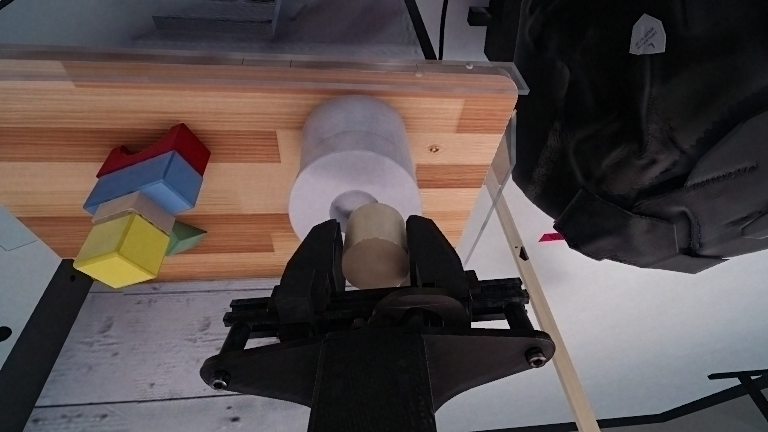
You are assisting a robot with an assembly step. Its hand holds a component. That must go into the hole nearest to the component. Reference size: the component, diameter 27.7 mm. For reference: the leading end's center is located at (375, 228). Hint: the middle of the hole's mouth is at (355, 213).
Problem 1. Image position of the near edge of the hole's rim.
(356, 190)
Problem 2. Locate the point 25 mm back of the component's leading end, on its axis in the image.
(375, 259)
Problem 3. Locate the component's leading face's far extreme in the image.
(374, 252)
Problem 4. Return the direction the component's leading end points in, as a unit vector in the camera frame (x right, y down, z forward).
[-0.02, -0.49, 0.87]
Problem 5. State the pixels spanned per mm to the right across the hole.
1.7
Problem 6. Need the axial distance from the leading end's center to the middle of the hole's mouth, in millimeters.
36.9 mm
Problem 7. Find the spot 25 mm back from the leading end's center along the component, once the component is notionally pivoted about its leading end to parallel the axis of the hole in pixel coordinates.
(376, 260)
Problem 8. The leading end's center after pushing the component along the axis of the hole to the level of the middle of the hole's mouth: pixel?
(375, 193)
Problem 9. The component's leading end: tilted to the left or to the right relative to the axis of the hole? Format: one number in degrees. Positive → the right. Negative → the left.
1
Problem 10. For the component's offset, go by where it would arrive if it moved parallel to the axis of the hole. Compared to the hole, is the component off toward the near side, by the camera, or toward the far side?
Toward the near side, 13.5 mm.
